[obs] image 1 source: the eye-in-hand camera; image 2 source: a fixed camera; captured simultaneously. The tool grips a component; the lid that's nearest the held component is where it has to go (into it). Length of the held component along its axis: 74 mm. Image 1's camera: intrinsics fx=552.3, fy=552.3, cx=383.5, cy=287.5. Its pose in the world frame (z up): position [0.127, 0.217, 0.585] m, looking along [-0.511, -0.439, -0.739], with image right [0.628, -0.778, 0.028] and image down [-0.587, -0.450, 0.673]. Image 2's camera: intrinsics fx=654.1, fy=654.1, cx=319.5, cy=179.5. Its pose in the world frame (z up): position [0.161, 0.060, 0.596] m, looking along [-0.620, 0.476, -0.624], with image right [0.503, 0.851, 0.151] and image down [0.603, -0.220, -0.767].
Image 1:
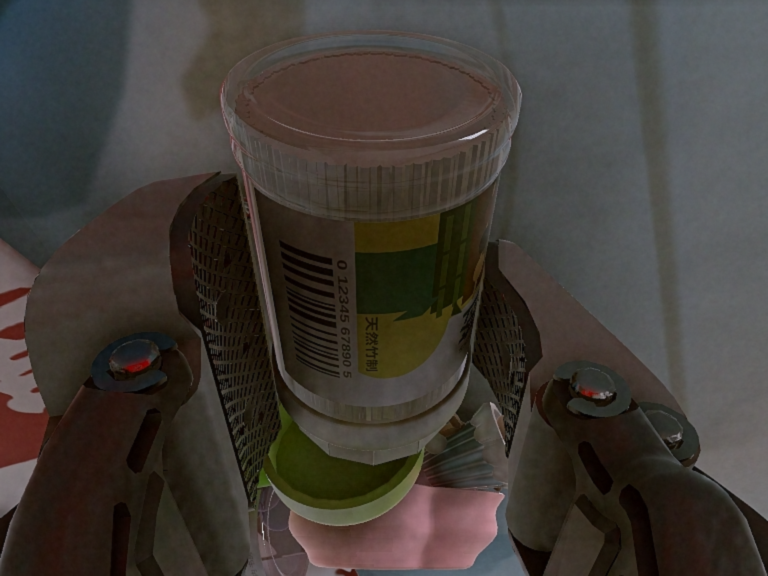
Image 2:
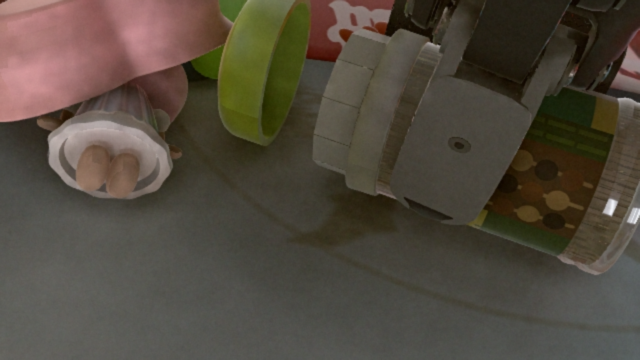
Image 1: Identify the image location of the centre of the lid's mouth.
[341, 428]
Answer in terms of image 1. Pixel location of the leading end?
[371, 392]
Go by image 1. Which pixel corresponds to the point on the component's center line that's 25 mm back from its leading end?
[371, 317]
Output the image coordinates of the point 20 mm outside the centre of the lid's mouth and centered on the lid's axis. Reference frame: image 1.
[331, 380]
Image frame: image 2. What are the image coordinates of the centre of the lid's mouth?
[286, 71]
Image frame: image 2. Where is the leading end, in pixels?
[339, 98]
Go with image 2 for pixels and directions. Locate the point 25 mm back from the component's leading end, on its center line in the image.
[431, 128]
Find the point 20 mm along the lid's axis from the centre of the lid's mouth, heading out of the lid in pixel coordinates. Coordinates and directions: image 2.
[354, 91]
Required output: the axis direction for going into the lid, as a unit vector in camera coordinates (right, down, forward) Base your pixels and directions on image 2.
[-0.95, -0.29, 0.13]
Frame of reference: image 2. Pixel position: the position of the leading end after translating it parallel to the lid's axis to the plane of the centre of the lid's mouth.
[276, 79]
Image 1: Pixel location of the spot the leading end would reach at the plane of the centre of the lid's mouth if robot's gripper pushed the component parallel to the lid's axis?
[377, 434]
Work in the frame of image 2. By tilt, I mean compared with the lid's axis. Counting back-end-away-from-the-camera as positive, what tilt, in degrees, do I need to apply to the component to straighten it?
5 degrees
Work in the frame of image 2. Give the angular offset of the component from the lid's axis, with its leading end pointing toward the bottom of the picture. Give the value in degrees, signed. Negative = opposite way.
-2
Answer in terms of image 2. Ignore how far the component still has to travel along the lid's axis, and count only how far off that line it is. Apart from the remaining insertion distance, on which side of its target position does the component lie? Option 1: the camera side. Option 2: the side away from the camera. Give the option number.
1
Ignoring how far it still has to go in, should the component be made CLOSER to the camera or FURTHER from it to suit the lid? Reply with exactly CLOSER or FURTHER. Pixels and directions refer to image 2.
FURTHER
